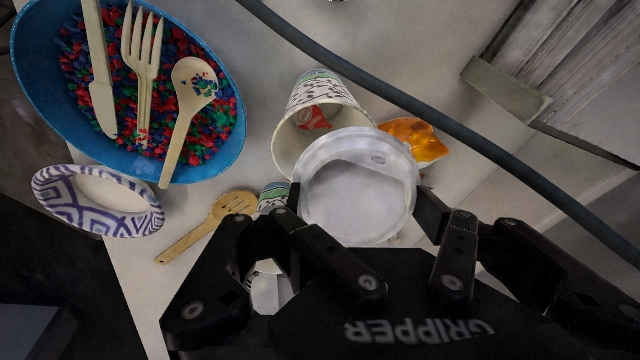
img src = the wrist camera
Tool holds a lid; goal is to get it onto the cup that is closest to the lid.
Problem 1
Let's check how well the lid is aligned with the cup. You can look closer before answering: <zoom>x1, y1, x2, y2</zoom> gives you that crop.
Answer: <zoom>240, 50, 480, 290</zoom>
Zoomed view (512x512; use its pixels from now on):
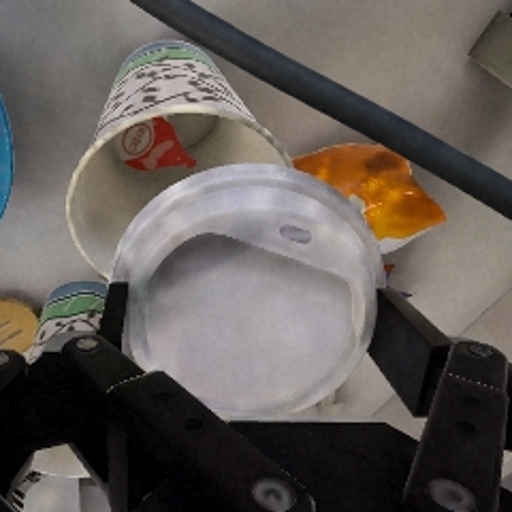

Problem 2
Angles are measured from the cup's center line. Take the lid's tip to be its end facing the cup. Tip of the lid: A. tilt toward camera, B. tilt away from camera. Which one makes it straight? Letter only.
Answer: A

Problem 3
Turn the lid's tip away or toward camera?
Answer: toward

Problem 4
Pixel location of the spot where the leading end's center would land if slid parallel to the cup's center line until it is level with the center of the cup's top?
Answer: (227, 227)

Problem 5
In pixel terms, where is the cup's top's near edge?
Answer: (160, 108)

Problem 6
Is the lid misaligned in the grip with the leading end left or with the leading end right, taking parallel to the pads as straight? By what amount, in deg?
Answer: right, 2 degrees

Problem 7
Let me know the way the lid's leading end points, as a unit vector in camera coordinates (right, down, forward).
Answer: [0.03, -0.42, 0.91]

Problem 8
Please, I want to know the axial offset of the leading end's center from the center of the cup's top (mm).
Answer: 40.0 mm

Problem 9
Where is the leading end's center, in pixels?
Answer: (244, 299)

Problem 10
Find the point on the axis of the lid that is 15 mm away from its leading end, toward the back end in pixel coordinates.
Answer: (249, 322)

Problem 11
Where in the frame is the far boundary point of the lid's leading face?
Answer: (260, 407)

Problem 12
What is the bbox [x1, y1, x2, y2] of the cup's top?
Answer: [66, 107, 298, 298]

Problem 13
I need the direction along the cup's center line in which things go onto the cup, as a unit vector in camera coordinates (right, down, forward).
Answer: [-0.06, -0.68, 0.73]

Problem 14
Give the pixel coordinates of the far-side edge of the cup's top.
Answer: (201, 297)

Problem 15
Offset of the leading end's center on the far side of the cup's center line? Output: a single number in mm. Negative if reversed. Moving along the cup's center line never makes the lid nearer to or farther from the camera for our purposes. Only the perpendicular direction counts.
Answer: 8.9

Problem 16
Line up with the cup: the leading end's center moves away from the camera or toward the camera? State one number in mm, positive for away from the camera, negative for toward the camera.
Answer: -8.9
